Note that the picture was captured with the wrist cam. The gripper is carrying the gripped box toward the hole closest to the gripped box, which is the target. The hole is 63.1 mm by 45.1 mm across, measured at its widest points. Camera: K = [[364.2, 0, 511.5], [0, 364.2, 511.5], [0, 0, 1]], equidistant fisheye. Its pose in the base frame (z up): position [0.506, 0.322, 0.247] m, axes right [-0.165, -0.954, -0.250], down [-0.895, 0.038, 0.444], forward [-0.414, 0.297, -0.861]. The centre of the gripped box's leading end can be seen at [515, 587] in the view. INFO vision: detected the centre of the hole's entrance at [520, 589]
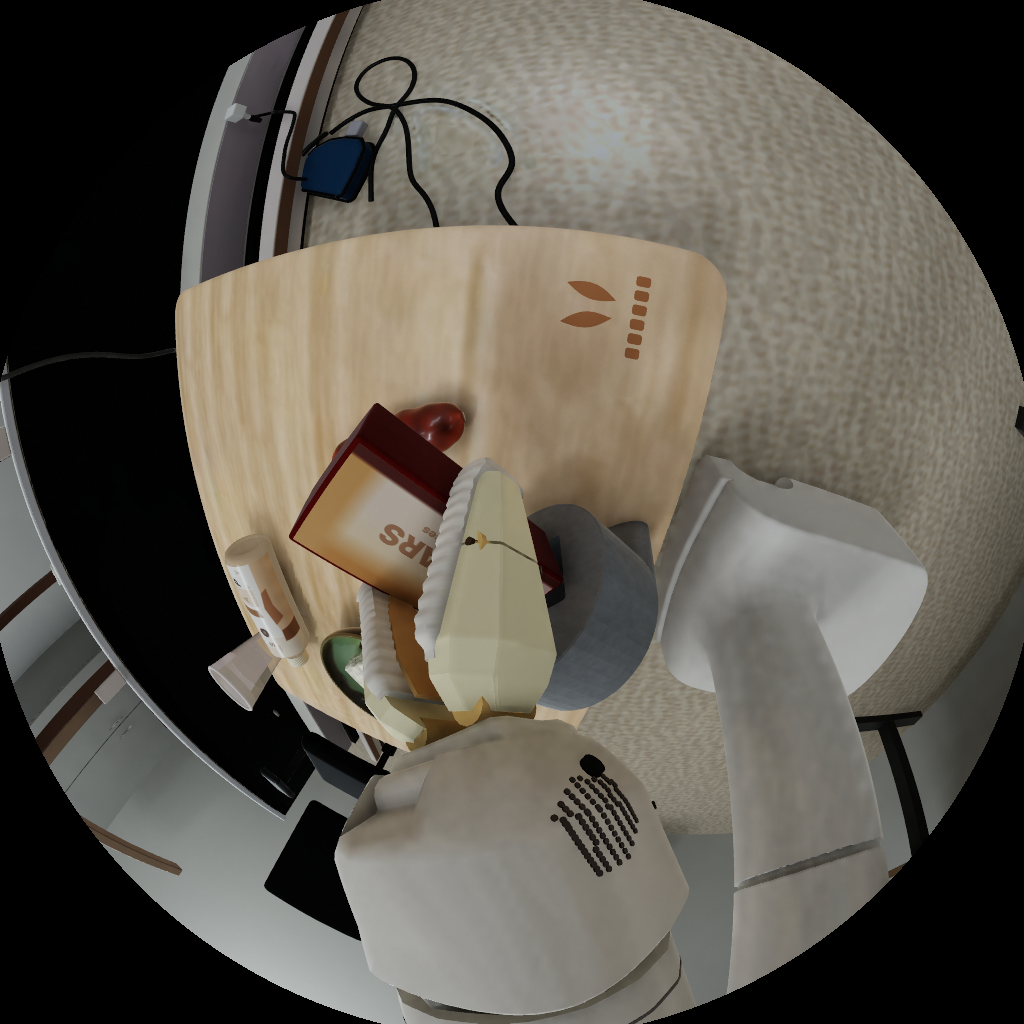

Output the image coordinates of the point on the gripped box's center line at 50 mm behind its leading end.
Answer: [446, 544]

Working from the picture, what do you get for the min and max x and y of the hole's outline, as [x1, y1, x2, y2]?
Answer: [481, 534, 565, 642]

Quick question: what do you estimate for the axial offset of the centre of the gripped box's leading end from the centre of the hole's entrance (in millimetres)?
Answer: 3.5 mm

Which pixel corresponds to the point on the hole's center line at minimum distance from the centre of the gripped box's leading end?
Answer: [515, 587]

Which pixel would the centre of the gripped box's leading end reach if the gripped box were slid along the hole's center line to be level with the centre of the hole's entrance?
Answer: [519, 589]

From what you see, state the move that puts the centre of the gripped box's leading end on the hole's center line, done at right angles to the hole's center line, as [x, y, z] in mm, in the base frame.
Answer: [0.1, -0.3, 0.2]

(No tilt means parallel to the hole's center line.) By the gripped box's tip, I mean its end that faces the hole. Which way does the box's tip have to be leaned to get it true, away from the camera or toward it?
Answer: Toward

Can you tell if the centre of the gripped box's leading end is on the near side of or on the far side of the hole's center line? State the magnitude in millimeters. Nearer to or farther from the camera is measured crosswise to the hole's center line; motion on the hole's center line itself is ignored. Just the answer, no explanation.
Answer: far side, 0.4 mm

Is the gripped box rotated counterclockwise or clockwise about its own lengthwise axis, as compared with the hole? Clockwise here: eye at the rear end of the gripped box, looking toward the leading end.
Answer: counterclockwise

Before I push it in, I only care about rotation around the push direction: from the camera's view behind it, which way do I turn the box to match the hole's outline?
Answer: Clockwise

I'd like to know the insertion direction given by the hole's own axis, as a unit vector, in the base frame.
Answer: [-0.78, -0.54, -0.33]
